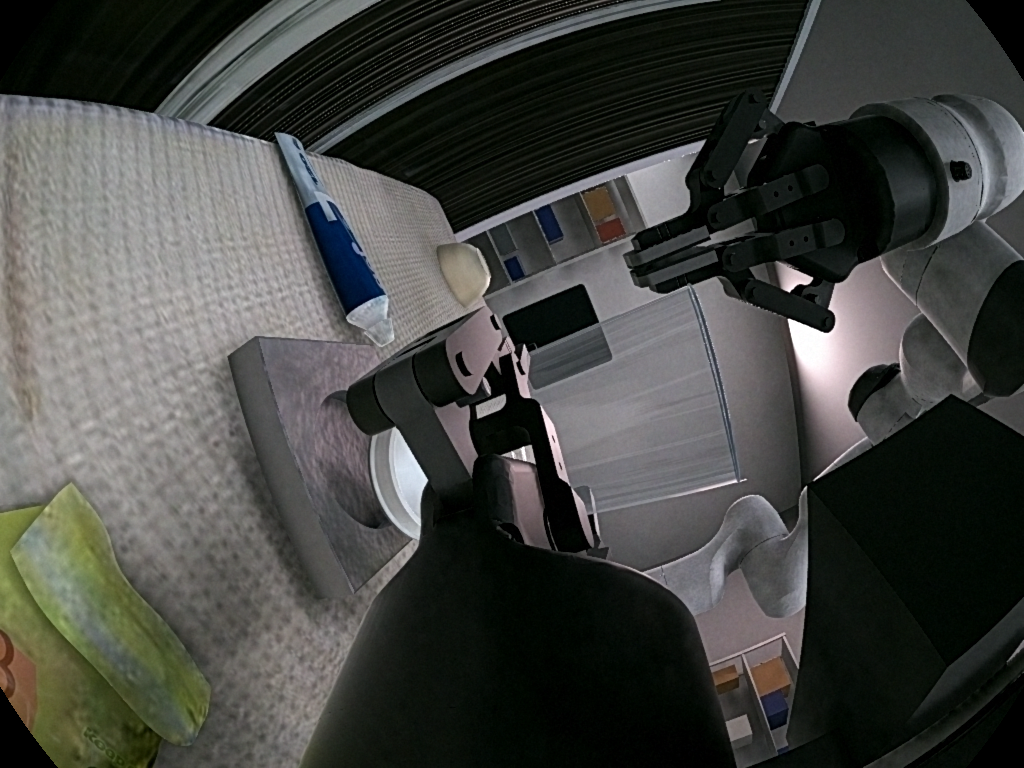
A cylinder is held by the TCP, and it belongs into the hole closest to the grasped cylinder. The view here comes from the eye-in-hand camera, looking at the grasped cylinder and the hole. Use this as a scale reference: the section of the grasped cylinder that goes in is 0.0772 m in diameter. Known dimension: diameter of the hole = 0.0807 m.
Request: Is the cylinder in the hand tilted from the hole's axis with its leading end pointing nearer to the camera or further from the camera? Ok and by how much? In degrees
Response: 15.3° further

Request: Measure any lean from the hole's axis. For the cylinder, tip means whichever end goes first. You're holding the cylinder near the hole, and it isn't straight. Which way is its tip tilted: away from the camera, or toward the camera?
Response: away

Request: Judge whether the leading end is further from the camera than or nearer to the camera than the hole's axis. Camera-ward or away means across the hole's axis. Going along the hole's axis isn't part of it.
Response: further

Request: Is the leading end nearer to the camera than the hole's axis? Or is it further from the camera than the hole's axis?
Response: further

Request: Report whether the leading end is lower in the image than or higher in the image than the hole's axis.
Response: lower

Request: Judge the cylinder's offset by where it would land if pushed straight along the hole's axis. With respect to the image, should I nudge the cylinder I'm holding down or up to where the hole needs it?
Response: up

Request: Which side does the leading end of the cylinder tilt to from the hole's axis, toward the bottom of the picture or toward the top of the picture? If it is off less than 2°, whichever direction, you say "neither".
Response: up

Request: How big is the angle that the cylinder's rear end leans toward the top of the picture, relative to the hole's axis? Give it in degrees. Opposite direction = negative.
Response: -4.4
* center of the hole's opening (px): (365, 458)
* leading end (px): (422, 469)
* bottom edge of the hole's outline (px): (391, 525)
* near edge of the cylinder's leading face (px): (371, 488)
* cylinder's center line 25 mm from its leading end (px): (459, 461)
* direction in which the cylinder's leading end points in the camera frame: [-0.85, 0.28, 0.45]
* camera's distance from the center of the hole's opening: 23.4 cm
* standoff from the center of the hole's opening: 29.8 mm
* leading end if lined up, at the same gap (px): (408, 441)
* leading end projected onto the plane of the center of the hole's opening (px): (379, 484)
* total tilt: 15.9°
